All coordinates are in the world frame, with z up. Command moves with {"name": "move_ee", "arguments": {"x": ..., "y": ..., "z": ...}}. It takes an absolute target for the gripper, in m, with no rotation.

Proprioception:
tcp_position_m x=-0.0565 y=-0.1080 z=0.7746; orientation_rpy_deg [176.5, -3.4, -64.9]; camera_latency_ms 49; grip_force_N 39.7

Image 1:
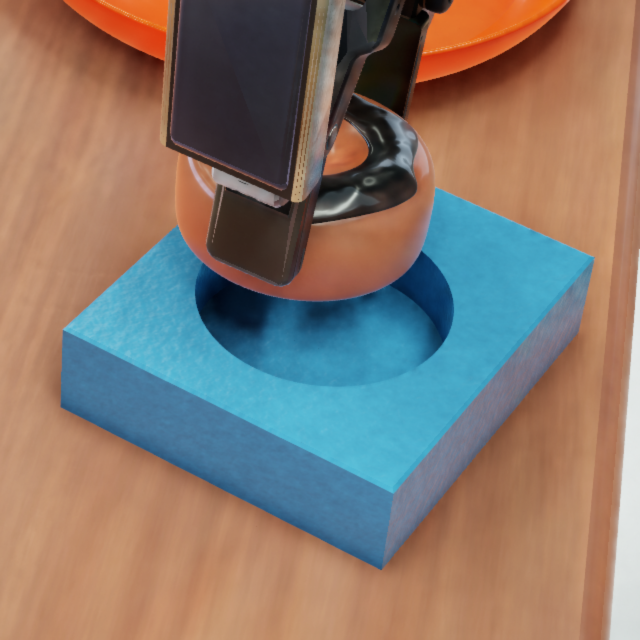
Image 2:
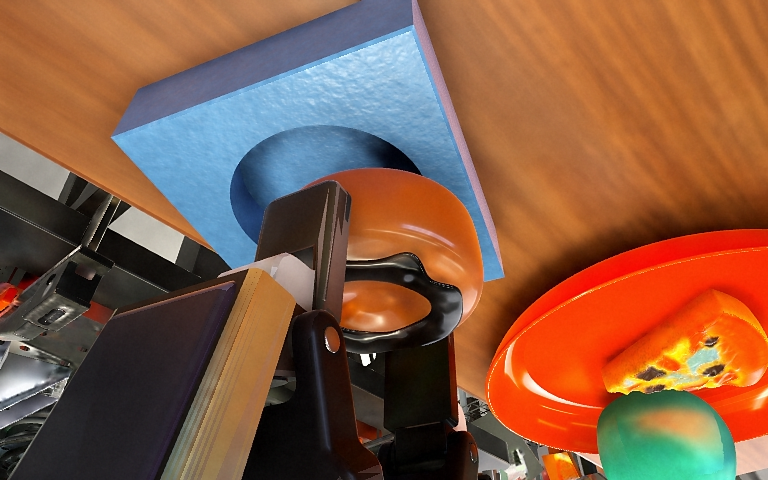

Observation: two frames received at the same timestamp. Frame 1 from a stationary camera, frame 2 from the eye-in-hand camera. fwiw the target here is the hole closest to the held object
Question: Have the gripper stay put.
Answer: {"name": "move_ee", "arguments": {"x": -0.0565, "y": -0.1080, "z": 0.7746}}

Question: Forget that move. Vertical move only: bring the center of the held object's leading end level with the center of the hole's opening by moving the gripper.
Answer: {"name": "move_ee", "arguments": {"x": -0.0565, "y": -0.1080, "z": 0.7636}}
